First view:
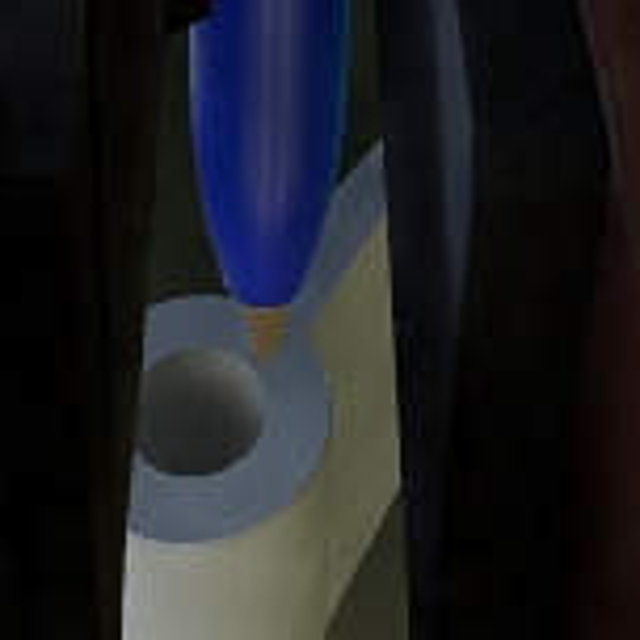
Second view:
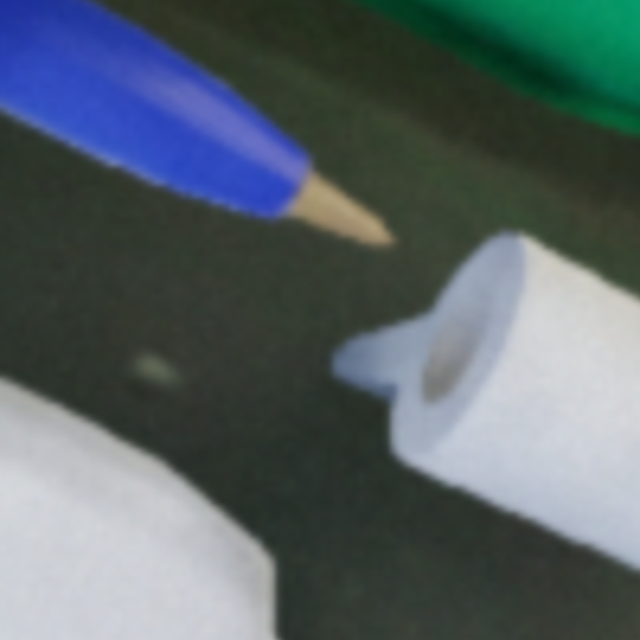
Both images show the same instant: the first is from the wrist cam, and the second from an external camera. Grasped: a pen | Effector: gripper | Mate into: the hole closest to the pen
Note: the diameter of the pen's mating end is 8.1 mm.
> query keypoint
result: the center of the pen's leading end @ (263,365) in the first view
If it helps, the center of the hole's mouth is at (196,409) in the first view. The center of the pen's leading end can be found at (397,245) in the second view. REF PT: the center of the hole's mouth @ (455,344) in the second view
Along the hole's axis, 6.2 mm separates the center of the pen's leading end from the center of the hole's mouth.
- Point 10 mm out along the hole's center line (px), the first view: (193,300)
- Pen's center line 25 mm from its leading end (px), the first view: (268,50)
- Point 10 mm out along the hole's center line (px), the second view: (323,277)
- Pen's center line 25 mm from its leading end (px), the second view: (30,46)
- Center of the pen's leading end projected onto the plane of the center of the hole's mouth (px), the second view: (475,286)
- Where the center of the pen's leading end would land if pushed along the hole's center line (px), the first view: (263,431)
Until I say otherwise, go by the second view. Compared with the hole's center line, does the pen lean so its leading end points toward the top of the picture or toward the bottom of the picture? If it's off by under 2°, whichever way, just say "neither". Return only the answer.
neither
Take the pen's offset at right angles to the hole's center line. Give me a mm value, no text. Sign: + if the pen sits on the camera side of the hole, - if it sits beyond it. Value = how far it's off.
-2
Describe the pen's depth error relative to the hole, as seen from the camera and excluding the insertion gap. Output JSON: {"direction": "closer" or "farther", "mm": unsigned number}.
{"direction": "farther", "mm": 2}
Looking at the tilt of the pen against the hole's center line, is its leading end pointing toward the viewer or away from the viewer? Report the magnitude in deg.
0°
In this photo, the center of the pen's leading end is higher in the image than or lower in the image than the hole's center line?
Higher
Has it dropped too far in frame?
No
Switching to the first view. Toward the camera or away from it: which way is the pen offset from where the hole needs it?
Toward
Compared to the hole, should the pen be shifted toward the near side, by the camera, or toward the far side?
Toward the far side, 2 mm.
